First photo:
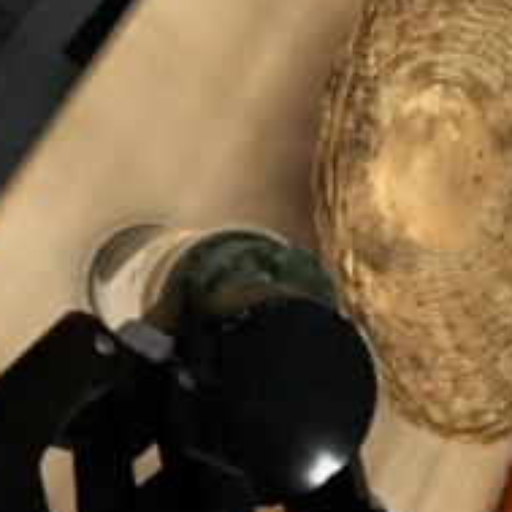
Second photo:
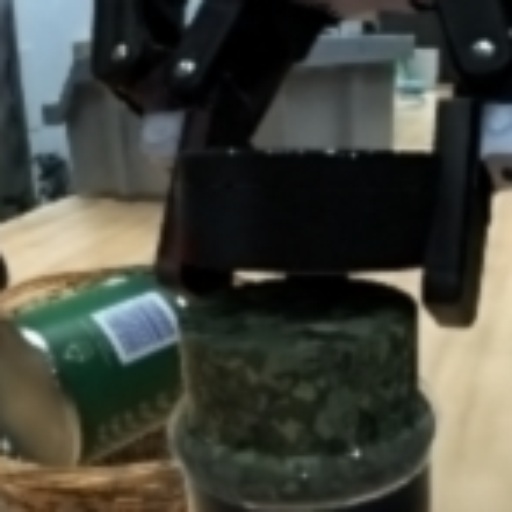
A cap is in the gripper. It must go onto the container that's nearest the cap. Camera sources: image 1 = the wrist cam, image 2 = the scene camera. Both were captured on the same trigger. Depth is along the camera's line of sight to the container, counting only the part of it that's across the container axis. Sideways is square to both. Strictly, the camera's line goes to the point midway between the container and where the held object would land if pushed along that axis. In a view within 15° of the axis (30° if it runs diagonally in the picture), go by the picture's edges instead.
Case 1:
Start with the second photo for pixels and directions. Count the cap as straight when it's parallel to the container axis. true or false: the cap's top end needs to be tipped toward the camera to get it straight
true

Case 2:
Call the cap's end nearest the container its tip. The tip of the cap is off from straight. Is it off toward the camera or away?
toward

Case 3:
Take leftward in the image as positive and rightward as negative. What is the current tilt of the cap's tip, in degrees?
3°

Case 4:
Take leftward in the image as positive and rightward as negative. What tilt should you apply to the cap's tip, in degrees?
-3°

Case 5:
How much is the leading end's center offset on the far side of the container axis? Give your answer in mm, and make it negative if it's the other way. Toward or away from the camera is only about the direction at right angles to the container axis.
+14

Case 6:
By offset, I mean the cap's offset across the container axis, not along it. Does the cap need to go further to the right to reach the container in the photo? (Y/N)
N

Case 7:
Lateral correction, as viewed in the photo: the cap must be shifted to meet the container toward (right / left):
Left

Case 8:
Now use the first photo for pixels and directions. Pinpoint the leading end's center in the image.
x=254, y=377

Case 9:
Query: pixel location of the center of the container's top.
x=270, y=322

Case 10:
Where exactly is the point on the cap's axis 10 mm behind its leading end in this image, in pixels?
x=267, y=391

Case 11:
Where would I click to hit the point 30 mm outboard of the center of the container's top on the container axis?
x=327, y=340

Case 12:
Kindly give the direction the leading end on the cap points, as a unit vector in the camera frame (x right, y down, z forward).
[-0.38, -0.17, 0.91]

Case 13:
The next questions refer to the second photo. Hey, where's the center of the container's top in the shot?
x=297, y=309

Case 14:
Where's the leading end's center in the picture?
x=312, y=256

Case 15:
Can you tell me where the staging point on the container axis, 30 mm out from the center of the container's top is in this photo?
x=287, y=133

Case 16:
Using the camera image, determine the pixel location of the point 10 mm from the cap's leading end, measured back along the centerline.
x=312, y=202

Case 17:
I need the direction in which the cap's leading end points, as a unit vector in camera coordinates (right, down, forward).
[-0.01, 0.98, 0.22]

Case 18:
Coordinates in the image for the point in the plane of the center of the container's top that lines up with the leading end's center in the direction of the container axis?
x=313, y=284

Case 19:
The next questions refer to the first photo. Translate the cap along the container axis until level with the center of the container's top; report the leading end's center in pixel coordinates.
x=246, y=373

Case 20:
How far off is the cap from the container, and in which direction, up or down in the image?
14 mm down

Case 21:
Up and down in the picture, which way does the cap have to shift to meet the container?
Up

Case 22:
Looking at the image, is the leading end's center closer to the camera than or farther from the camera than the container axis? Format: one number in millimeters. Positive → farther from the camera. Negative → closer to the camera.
-1
